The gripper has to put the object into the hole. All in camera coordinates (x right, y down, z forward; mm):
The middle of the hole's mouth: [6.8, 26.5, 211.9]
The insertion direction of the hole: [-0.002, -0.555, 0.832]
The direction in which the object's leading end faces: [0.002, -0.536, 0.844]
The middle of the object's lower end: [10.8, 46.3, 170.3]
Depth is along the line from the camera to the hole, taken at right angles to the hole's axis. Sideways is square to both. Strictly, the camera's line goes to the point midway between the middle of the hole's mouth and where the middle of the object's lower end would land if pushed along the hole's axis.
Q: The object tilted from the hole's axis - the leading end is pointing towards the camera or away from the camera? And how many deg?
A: 1° away
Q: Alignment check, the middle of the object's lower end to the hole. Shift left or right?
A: left
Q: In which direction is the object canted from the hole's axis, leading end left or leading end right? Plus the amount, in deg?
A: 0°
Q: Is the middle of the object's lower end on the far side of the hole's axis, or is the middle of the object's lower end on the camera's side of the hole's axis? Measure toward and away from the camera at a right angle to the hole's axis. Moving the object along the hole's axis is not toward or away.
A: camera's side
